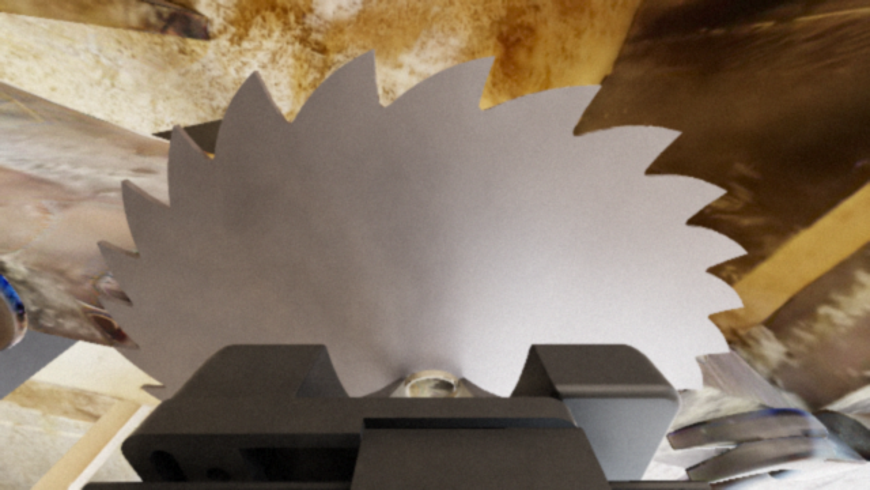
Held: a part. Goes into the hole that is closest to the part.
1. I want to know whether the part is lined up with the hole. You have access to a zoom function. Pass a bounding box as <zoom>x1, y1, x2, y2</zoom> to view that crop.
<zoom>350, 310, 490, 450</zoom>
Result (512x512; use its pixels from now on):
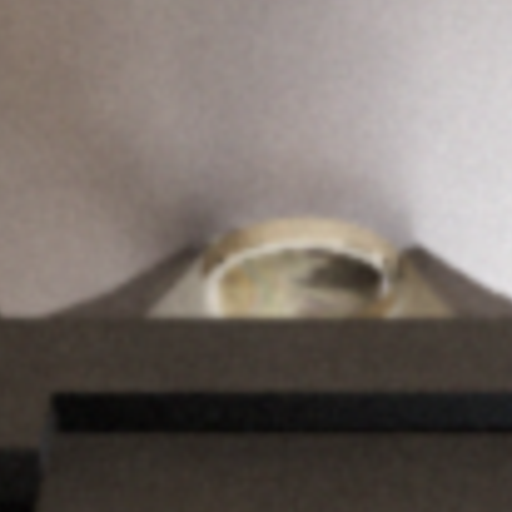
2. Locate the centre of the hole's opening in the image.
x=281, y=286
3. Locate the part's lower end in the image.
x=303, y=276
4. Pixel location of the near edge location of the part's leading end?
x=304, y=216
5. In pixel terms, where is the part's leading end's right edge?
x=407, y=277
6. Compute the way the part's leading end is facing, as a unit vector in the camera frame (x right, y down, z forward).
[0.00, -0.56, 0.83]
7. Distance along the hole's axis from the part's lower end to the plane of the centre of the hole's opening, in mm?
2 mm
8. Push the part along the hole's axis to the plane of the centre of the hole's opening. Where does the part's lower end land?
x=303, y=266
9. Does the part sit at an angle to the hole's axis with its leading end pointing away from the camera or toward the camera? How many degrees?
Toward, 3.2°
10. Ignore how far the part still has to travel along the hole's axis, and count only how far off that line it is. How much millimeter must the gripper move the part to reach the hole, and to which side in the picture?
3 mm to the left
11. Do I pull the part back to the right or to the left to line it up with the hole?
left
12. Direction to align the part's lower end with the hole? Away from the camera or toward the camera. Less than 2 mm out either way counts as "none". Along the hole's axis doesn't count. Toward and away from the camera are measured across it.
Away
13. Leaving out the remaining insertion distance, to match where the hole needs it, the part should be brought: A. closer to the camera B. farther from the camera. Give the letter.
B
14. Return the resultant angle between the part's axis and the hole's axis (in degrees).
3.2°
